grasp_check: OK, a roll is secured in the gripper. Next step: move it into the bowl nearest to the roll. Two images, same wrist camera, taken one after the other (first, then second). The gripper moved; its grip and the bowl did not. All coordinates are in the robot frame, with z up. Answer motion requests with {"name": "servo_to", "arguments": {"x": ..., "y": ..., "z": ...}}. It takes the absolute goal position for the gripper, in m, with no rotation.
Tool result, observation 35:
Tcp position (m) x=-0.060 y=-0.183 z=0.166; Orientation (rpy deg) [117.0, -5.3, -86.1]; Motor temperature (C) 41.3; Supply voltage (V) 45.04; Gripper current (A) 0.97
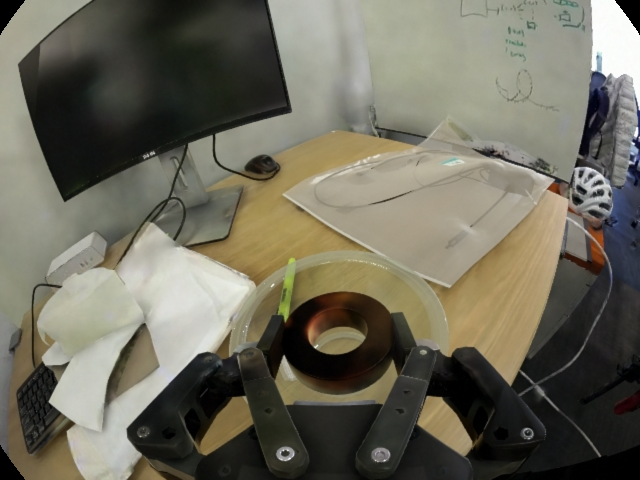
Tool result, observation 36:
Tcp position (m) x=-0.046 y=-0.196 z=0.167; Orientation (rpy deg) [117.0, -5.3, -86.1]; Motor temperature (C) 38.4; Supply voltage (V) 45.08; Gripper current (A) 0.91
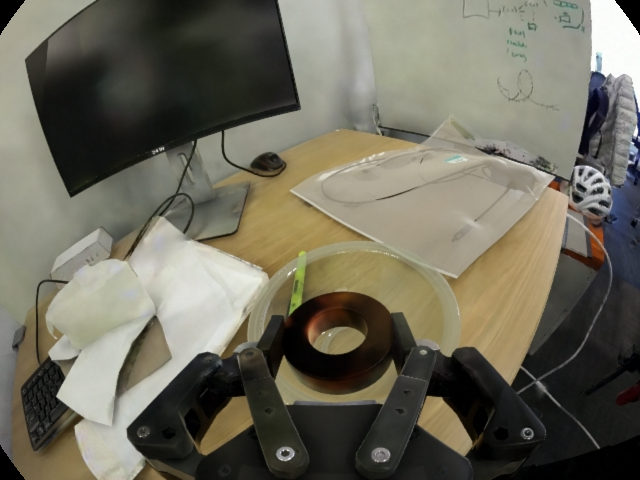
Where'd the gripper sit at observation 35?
x=-0.060 y=-0.183 z=0.166
